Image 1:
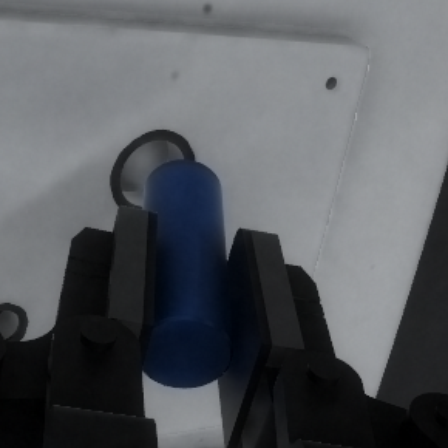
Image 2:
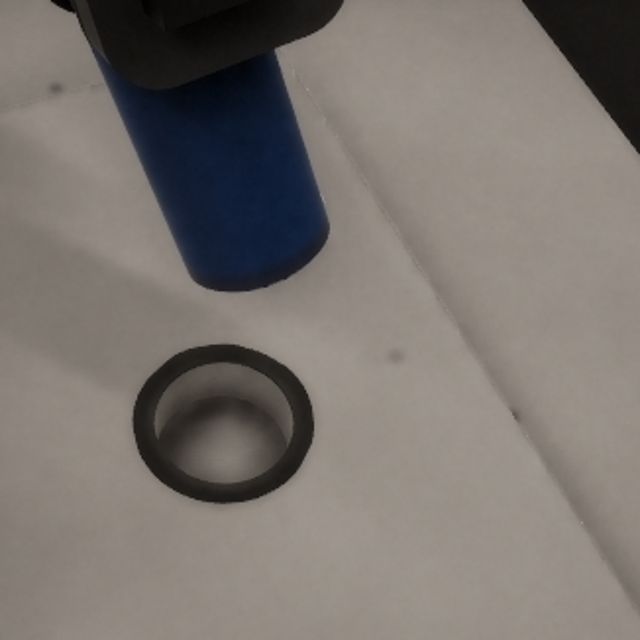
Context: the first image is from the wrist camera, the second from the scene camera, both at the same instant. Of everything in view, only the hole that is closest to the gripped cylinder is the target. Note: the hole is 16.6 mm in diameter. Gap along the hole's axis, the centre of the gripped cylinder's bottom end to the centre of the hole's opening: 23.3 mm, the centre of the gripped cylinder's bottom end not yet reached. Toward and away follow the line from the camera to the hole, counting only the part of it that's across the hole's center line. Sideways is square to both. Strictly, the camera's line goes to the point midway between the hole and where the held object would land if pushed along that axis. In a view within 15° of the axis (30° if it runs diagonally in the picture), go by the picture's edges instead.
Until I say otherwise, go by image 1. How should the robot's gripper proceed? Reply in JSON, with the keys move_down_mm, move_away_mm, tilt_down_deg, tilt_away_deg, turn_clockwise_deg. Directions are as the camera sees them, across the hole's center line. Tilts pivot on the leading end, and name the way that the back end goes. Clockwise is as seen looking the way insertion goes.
{"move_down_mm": 1.4, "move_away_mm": 8.8, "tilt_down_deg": -24, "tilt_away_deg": 16, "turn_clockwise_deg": 0}
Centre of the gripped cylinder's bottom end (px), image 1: (182, 191)
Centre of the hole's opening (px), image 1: (153, 174)
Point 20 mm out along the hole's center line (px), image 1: (195, 211)
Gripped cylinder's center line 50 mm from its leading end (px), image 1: (183, 354)
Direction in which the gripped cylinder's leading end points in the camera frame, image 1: [-0.03, -0.45, 0.89]
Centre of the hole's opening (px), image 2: (224, 420)
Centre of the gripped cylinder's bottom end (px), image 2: (259, 247)
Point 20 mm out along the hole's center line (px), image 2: (229, 330)
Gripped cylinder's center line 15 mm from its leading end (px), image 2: (212, 124)
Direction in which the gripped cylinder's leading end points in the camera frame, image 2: [0.25, 0.70, 0.67]
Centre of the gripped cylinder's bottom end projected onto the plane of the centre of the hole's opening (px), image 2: (249, 361)
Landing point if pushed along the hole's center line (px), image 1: (133, 148)
